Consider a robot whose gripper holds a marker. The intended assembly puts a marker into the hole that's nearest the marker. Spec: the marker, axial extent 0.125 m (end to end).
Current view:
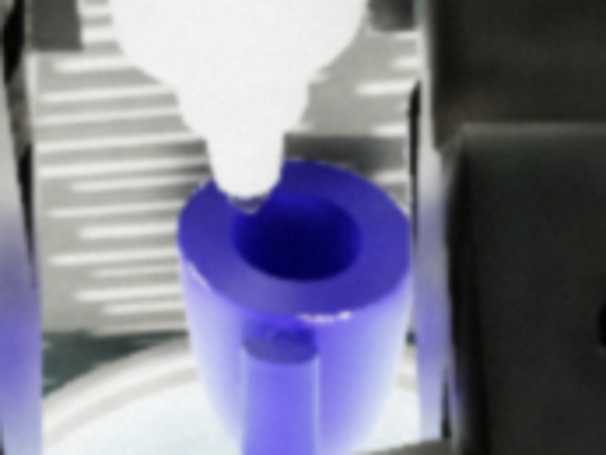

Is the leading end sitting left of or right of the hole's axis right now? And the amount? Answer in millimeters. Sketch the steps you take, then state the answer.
Leading end at (249, 209), hole at (296, 237)
Gap along the axis ≈ 0.8 mm
Pushed straight in, it lands at (249, 213)
Its miss has a component of 46.3 px left
Scale that way ≈ 10.65 px/mm
Offset = 46.3 / 10.65 = 4.3 mm
Answer: Left, 4.3 mm
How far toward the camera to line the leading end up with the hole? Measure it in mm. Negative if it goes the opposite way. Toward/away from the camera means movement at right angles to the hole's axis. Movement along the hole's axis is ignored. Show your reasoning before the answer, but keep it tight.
Leading end at (249, 209), hole at (296, 237)
Gap along the axis ≈ 0.8 mm
Pushed straight in, it lands at (249, 213)
Its miss has a component of 25.0 px away from the camera
Scale that way ≈ 9.89 px/mm
Offset = 25.0 / 9.89 = 2.5 mm
Answer: 2.5
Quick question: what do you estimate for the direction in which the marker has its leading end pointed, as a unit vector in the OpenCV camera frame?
[0.03, 0.61, 0.79]
